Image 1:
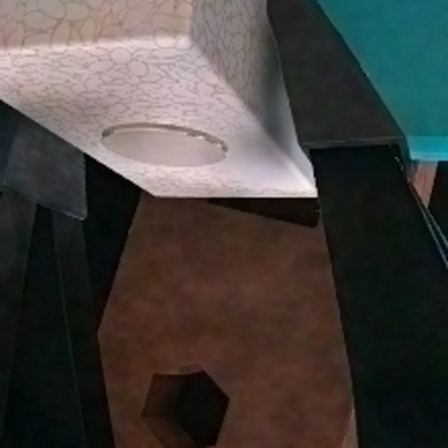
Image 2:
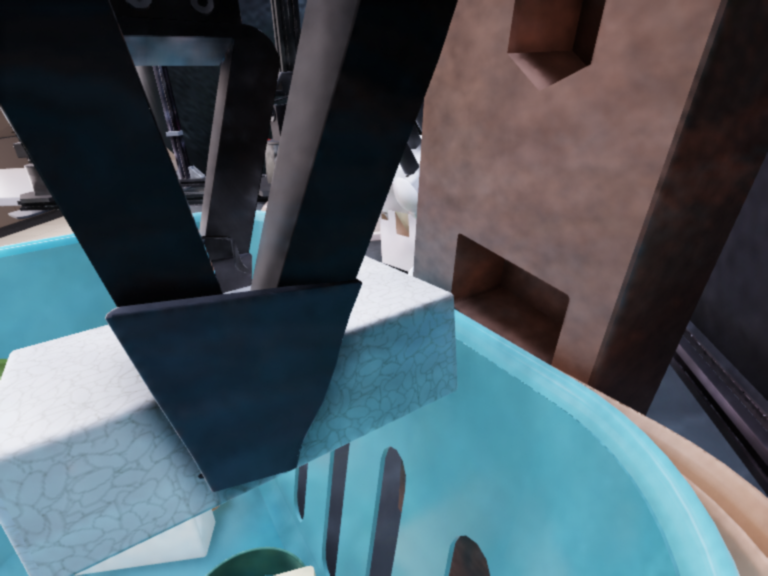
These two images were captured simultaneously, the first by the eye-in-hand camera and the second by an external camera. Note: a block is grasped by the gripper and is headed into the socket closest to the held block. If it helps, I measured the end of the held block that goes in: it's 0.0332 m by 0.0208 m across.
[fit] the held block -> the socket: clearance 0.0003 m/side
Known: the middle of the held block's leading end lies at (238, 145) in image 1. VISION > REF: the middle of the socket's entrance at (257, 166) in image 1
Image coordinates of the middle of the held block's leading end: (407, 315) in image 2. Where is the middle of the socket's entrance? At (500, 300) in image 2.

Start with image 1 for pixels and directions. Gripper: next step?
Roll the block 12 degrees clockwise, as seen from its back end. Shift the block 3.2 mm to the left and 3.0 mm toward the top of the picture. Then slide it straight in.
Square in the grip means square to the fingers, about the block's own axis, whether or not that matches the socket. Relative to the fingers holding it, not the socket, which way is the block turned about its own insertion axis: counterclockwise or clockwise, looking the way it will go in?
Clockwise
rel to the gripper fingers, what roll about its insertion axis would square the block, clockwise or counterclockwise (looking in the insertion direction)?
counterclockwise
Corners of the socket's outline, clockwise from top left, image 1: (203, 109), (341, 135), (316, 228), (176, 195)
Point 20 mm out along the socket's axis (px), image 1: (229, 138)
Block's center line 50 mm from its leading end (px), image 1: (128, 34)
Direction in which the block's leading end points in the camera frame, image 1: [0.33, 0.33, 0.88]
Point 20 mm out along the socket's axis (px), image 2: (432, 327)
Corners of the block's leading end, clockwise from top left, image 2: (364, 253), (456, 292), (460, 391), (373, 332)
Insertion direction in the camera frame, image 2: [0.85, -0.27, 0.46]
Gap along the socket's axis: 23.8 mm
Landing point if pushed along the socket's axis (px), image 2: (489, 286)
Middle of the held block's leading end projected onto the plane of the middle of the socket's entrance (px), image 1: (271, 177)
